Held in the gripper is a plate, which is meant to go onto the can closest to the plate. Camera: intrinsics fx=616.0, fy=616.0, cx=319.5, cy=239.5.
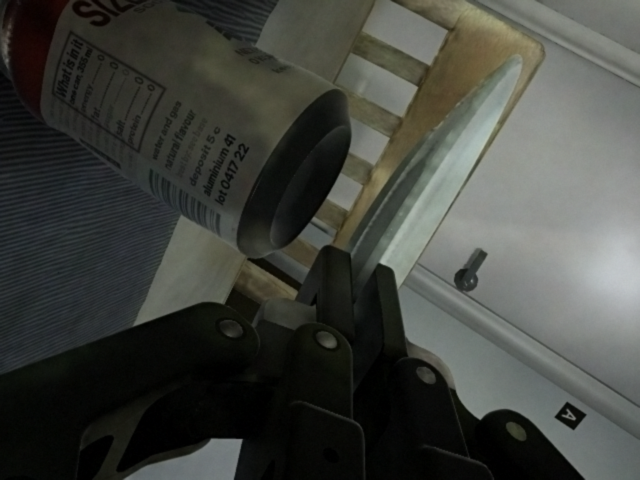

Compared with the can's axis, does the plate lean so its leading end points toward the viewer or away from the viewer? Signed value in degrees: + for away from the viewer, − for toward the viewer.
0

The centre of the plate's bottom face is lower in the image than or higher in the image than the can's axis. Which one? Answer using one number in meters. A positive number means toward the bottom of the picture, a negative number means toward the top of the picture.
-0.0034

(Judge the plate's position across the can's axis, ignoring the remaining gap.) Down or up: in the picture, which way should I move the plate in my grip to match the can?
down

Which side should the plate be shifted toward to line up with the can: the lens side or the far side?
the lens side

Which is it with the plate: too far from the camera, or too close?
Too far from the camera, 8.3 mm.
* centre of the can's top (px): (309, 191)
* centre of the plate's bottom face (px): (379, 224)
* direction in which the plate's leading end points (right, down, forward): [-0.82, -0.53, 0.20]
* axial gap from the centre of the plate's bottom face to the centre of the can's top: 0.0258 m
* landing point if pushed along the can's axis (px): (319, 186)
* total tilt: 1°
